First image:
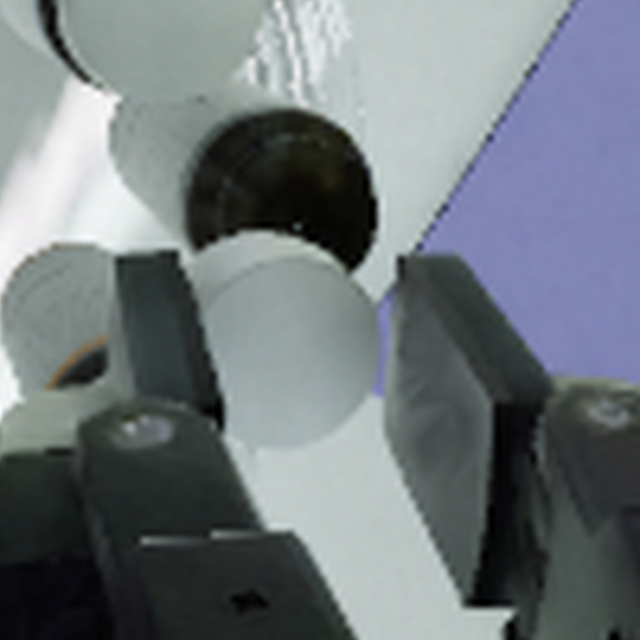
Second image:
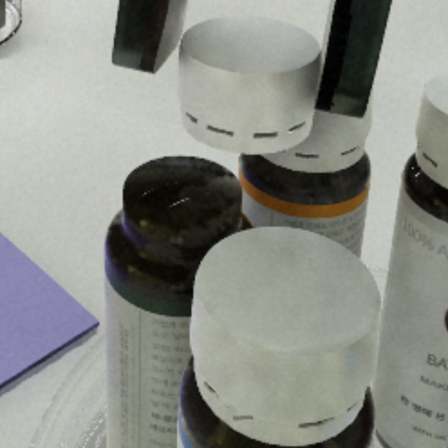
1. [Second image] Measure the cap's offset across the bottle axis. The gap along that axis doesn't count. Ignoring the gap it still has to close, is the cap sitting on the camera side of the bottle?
No

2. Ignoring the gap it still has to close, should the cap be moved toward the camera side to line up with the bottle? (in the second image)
Yes

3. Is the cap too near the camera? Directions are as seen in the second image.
No

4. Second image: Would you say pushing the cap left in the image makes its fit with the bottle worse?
No
